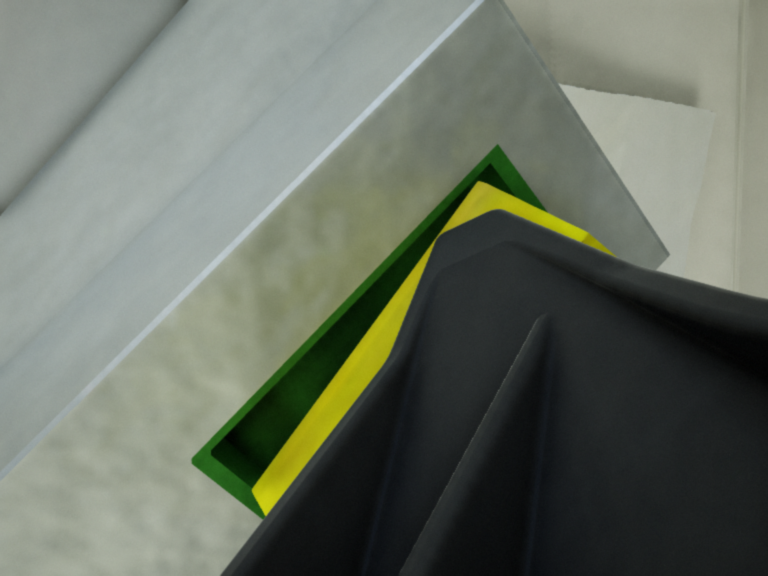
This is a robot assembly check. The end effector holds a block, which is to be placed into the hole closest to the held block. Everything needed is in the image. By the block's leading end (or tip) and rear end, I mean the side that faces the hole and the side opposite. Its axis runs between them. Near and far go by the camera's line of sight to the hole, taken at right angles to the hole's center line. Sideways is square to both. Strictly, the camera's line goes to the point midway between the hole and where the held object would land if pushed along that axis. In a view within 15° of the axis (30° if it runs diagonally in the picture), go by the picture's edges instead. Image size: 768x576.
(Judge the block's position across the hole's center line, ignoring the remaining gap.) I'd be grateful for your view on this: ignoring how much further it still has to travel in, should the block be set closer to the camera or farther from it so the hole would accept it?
closer
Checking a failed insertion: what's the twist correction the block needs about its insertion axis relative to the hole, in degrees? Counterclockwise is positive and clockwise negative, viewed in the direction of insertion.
-9°
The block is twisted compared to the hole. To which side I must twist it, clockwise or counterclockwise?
Clockwise
